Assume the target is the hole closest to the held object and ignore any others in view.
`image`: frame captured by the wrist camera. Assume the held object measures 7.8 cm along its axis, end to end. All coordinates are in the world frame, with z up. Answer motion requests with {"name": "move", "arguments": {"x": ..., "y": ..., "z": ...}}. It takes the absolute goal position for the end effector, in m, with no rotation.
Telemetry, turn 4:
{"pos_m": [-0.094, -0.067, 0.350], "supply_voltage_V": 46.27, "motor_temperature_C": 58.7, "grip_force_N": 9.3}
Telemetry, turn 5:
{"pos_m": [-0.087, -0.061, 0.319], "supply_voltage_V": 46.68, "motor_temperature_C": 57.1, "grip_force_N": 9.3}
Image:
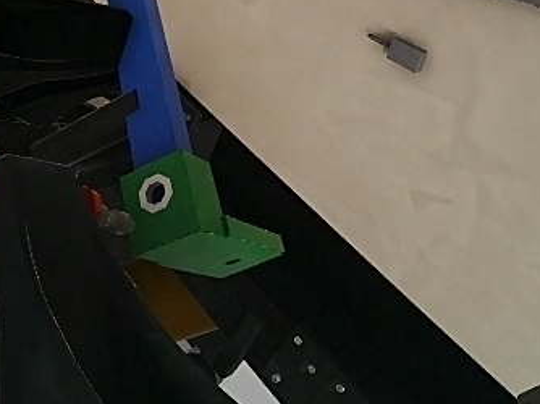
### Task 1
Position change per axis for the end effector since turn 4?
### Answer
[0.007, 0.006, -0.031]
